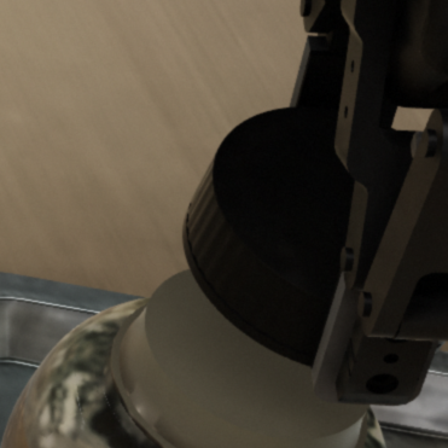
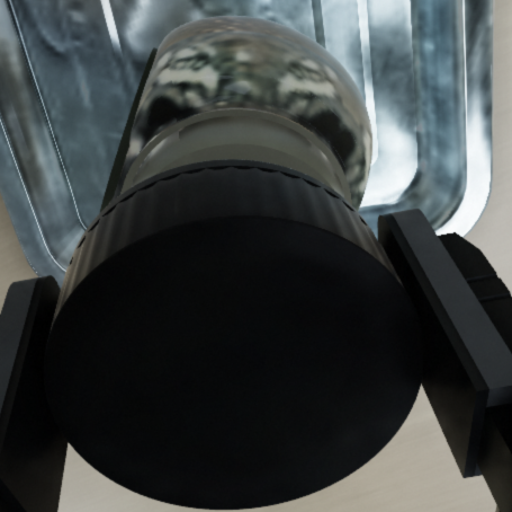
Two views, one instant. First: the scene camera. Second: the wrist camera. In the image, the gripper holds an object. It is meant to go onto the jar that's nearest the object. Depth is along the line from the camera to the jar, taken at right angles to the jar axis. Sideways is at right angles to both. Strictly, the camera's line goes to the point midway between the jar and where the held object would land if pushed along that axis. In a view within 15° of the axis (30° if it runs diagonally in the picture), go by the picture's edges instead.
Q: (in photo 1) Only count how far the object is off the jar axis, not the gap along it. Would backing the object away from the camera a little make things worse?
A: Yes
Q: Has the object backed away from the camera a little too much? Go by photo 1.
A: Yes
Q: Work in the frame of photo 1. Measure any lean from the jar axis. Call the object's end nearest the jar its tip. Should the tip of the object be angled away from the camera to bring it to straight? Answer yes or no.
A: no
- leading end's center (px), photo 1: (319, 266)
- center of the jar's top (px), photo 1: (259, 349)
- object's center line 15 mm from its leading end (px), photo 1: (345, 220)
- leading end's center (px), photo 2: (226, 305)
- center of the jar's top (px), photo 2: (237, 248)
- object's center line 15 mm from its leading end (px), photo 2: (232, 362)
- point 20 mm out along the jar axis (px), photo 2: (239, 301)
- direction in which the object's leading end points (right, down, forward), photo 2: [-0.04, -0.38, 0.92]
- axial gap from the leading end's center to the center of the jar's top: 26.1 mm
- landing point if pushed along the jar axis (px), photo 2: (225, 235)
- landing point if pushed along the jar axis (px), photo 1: (276, 345)
